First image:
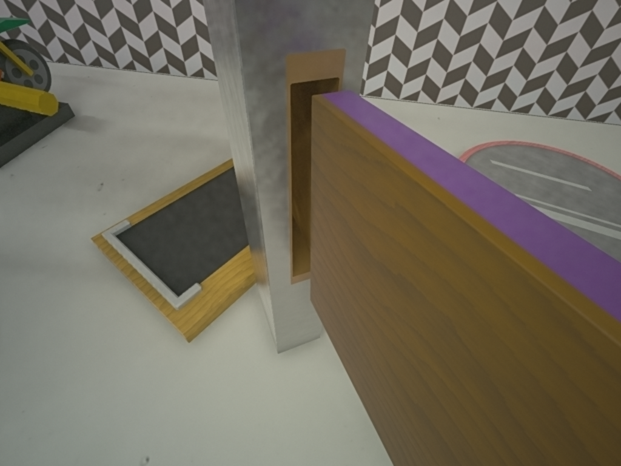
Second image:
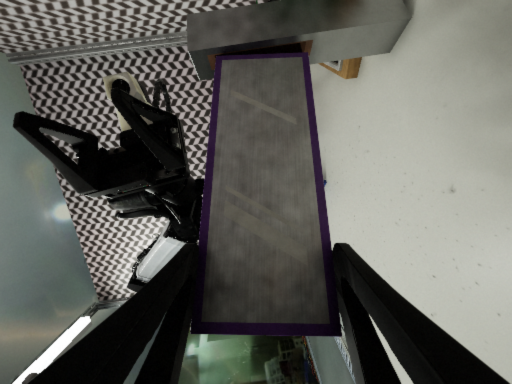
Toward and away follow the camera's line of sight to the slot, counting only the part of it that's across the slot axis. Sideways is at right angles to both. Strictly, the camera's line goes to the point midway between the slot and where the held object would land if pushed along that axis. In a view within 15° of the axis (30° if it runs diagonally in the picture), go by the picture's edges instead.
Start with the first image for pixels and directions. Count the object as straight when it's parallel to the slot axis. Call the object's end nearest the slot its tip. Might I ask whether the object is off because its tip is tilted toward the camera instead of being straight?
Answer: No

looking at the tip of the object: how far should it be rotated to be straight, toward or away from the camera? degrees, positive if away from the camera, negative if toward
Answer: -6.2°

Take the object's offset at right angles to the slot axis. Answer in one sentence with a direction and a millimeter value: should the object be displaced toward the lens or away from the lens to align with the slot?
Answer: It should be displaced 1.0 mm toward the lens.

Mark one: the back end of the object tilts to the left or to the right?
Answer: right

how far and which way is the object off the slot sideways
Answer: 1.7 mm right

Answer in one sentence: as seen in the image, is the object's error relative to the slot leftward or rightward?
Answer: Its error is rightward.

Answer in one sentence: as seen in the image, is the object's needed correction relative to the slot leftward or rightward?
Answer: Its needed correction is leftward.
